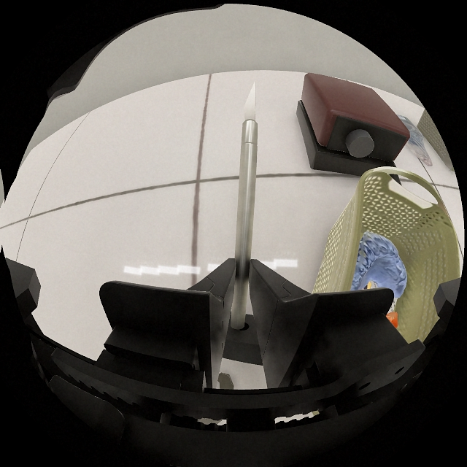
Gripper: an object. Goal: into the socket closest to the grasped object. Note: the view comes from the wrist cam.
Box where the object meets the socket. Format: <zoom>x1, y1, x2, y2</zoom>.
<zoom>180, 270, 280, 370</zoom>
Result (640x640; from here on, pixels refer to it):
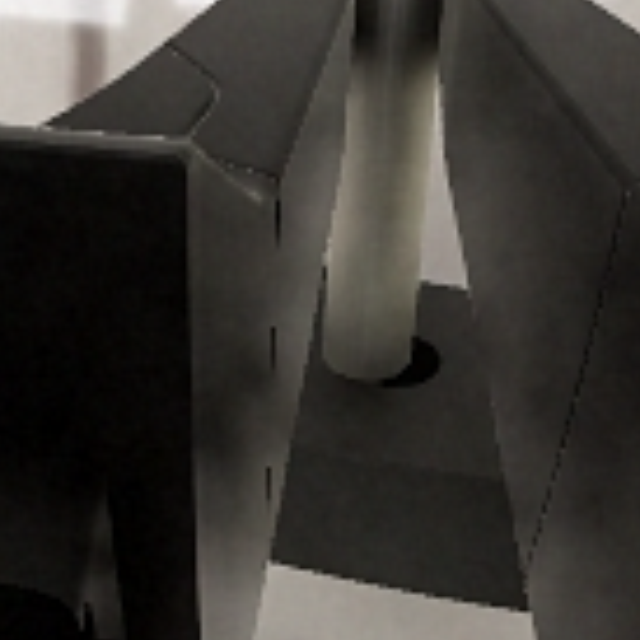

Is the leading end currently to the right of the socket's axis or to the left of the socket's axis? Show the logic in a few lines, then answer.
Leading end at [365, 360], socket at [393, 358]
Gap along the axis ≈ 1.4 mm
Pushed straight in, it lands at [364, 370]
Its miss has a component of 27.0 px left
Scale that way ≈ 9.32 px/mm
Offset = 27.0 / 9.32 = 2.9 mm
=> Left

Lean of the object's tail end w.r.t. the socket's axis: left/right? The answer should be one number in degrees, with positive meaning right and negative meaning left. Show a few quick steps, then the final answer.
Leading end at [365, 360]
30 mm back along its center line: [385, 114]
If it were straight, that would be at [387, 111]
The difference has a component of 1.8 px left
At about 10.41 px/mm, that's 1.8 / 10.41 = 0.2 mm
Its tail end leans asin(0.2 / 30) = 0° that way
=> 0

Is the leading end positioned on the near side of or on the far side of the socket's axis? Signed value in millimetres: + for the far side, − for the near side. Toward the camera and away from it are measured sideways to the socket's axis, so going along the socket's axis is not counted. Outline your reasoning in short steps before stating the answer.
Leading end at [365, 360], socket at [393, 358]
Gap along the axis ≈ 1.4 mm
Pushed straight in, it lands at [364, 370]
Its miss has a component of 14.2 px to the near side
Scale that way ≈ 5.32 px/mm
Offset = 14.2 / 5.32 = 2.7 mm
=> -2.7
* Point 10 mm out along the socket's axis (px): [400, 284]
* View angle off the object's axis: 52 degrees
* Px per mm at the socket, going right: 9.2
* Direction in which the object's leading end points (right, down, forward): [-0.05, 0.98, 0.16]
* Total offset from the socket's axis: 3.9 mm
